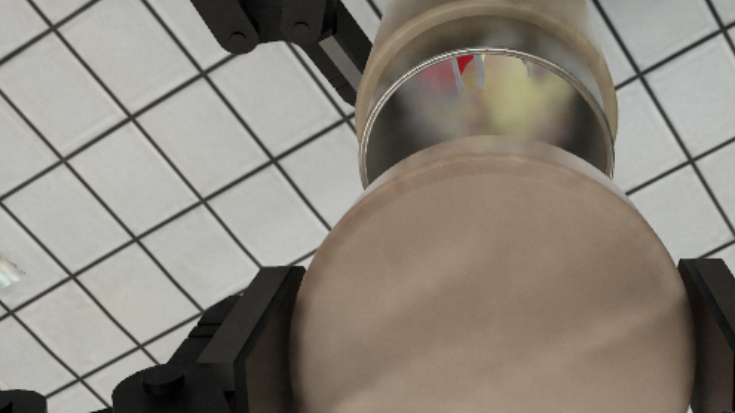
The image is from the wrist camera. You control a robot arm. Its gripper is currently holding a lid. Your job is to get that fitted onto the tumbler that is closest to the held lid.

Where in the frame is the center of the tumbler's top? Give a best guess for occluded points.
(486, 166)
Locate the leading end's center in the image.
(493, 308)
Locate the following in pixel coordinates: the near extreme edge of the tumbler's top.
(486, 44)
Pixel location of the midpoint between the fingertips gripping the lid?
(493, 317)
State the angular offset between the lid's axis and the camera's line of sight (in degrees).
18
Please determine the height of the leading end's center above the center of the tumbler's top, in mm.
40.0
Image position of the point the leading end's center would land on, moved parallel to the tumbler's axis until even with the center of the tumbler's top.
(492, 195)
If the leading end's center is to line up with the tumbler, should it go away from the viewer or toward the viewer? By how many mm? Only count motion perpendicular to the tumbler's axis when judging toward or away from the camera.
7.5 mm toward
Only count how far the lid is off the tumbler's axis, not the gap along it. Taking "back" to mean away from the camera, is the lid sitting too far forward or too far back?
too far back
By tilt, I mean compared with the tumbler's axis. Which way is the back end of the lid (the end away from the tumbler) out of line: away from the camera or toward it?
Toward it
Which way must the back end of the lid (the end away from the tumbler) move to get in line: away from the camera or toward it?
Away from the camera
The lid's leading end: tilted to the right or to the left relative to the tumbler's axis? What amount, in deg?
1 deg right
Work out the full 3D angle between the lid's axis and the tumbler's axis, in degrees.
20
